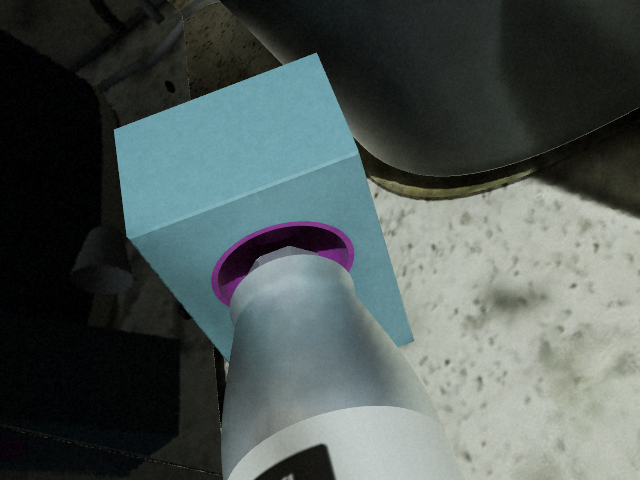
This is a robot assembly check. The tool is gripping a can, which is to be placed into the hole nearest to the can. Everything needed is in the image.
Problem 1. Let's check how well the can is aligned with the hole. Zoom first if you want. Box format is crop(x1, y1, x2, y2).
crop(140, 100, 520, 480)
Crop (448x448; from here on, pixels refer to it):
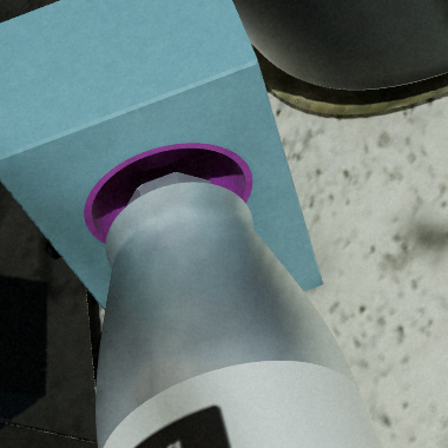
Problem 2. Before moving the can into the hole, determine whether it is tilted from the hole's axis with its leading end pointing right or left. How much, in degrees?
right, 1°
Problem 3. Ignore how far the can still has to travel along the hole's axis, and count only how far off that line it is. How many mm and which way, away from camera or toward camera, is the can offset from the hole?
4 mm toward the camera.
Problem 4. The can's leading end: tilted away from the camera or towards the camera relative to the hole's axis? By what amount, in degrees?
away, 10°
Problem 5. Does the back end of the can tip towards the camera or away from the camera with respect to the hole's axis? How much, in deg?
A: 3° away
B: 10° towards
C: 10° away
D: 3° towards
B
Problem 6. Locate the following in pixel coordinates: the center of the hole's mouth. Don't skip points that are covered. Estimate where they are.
x=170, y=201
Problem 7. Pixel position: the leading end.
x=171, y=209
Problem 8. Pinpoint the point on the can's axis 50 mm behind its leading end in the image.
x=215, y=374
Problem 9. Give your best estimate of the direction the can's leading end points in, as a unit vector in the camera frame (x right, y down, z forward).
[-0.22, -0.64, 0.74]
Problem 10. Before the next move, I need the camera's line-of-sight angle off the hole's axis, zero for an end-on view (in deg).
54°
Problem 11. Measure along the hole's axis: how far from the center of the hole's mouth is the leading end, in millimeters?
6 mm
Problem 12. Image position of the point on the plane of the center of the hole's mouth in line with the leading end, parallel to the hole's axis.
x=166, y=192
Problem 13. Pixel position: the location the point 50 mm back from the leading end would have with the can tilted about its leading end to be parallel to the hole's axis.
x=224, y=392
